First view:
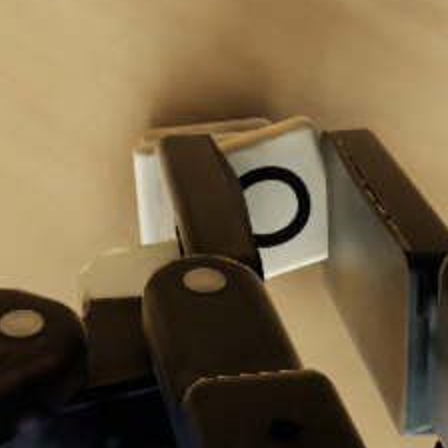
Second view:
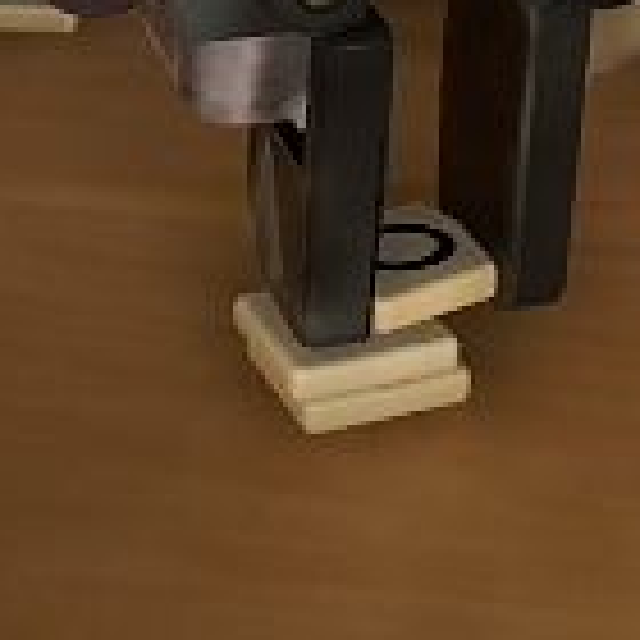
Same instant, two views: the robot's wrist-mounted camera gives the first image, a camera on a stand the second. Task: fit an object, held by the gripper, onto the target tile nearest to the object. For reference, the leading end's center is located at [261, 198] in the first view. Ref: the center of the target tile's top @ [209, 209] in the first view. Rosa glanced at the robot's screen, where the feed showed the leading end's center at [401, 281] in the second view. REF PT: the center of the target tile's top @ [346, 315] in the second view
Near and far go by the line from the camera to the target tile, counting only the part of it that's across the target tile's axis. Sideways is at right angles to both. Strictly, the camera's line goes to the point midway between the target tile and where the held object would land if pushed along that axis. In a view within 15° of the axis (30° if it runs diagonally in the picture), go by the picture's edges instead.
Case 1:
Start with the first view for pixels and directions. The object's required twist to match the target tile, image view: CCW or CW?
CW
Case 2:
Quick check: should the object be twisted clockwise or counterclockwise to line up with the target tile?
clockwise
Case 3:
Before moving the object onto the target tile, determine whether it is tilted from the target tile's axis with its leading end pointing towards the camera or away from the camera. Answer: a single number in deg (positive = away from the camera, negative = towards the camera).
1.5
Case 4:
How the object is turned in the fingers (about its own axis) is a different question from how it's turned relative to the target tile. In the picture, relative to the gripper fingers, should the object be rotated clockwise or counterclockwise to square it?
It should be rotated clockwise.
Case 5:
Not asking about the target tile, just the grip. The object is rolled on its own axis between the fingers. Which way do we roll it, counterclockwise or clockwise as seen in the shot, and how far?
Clockwise, 16.3°
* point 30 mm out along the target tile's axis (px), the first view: [254, 297]
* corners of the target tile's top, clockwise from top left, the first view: [134, 149], [272, 134], [283, 268], [146, 283]
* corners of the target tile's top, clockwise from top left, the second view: [230, 291], [394, 261], [464, 339], [293, 374]
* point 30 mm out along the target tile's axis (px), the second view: [350, 53]
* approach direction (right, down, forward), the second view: [-0.07, 0.91, 0.40]
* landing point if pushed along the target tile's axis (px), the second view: [400, 297]
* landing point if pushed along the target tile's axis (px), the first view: [258, 193]
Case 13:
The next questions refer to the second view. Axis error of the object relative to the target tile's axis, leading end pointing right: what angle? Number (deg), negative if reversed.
0.9
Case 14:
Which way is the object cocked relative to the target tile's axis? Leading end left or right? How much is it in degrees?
right, 0.9°
